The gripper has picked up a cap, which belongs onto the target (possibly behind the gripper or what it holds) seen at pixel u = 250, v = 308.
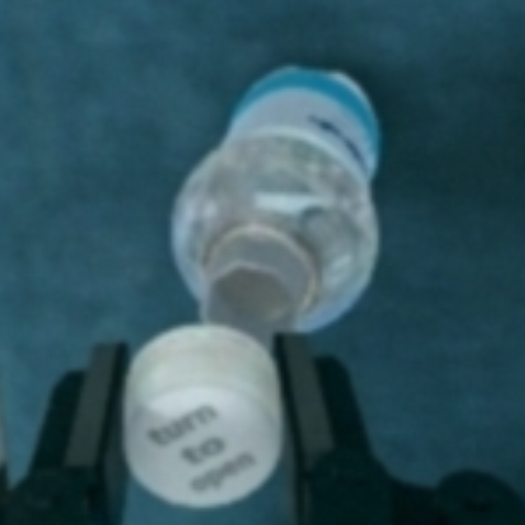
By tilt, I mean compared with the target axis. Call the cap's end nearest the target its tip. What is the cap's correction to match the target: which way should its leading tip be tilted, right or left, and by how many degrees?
Right, 13 degrees
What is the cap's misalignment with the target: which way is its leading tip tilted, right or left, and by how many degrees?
Left, 13 degrees
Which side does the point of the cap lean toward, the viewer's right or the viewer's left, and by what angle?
The viewer's left, 13°
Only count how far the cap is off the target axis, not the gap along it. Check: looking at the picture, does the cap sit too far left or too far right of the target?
Too far left
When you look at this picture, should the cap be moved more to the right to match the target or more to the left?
right
